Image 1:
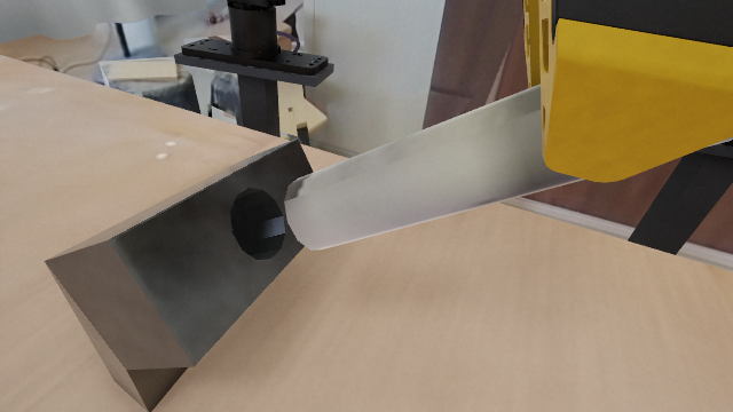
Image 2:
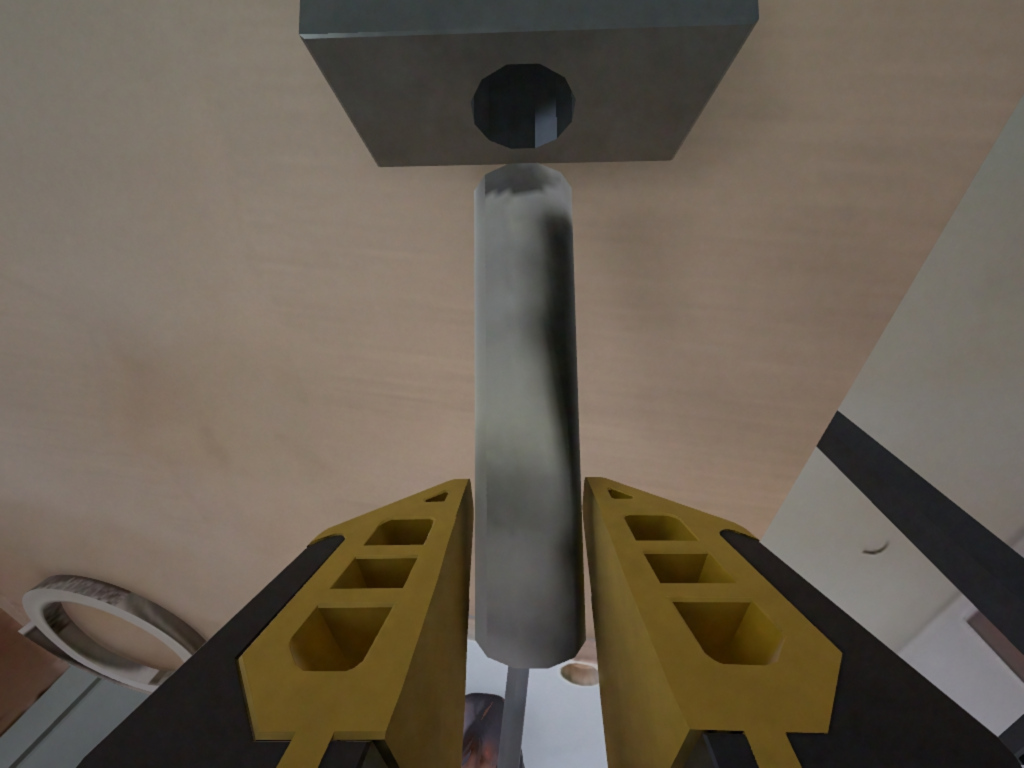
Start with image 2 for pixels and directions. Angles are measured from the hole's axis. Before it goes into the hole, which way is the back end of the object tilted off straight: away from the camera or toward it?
The back end is tilted 3° toward the camera.
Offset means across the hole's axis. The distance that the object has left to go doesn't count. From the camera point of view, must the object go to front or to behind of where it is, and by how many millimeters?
To front, 1.6 mm
